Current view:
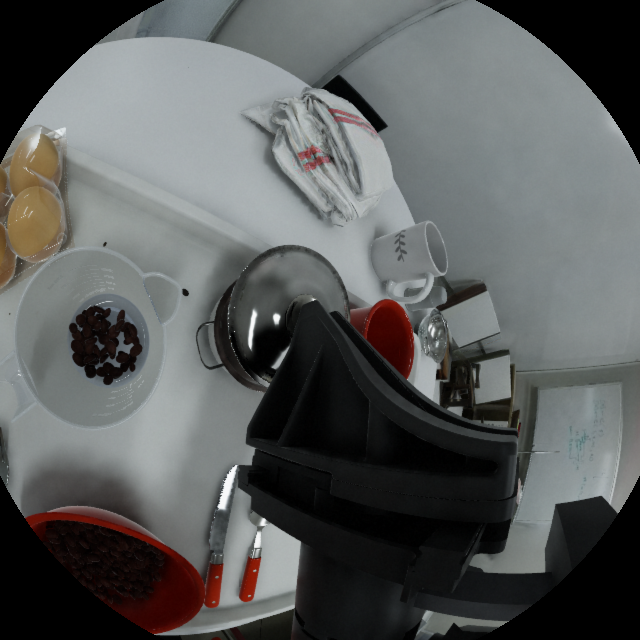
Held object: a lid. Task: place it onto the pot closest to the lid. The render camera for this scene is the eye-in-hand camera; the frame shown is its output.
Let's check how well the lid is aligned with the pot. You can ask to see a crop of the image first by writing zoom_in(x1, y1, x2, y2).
zoom_in(130, 200, 420, 490)
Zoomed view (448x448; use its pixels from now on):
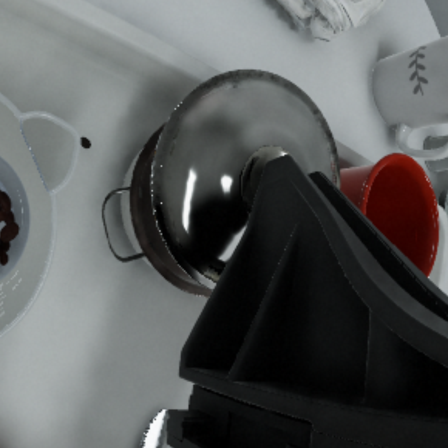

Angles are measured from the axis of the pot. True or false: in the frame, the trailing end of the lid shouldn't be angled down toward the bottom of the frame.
True

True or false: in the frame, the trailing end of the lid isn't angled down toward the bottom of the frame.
False

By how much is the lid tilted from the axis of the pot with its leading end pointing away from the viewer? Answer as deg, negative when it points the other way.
1.3

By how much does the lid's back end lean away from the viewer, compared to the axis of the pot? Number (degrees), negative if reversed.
-1.3

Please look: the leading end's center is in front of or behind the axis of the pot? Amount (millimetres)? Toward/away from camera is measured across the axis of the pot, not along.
In front, 8.3 mm

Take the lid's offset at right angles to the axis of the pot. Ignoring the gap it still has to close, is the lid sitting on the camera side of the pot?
Yes

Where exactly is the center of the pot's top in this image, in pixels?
(222,201)

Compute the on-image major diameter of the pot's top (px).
192 px

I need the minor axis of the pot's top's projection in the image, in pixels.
165 px

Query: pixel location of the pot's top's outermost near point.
(129,214)

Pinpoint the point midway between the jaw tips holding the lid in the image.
(294,166)

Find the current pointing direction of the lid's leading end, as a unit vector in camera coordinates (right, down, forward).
[-0.65, -0.03, 0.76]

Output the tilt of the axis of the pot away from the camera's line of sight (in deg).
30.6 degrees

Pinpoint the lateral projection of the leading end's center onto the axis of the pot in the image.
(278,195)

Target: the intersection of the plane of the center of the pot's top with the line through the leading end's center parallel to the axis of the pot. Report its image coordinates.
(207,192)

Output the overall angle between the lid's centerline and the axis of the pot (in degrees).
6.9 degrees
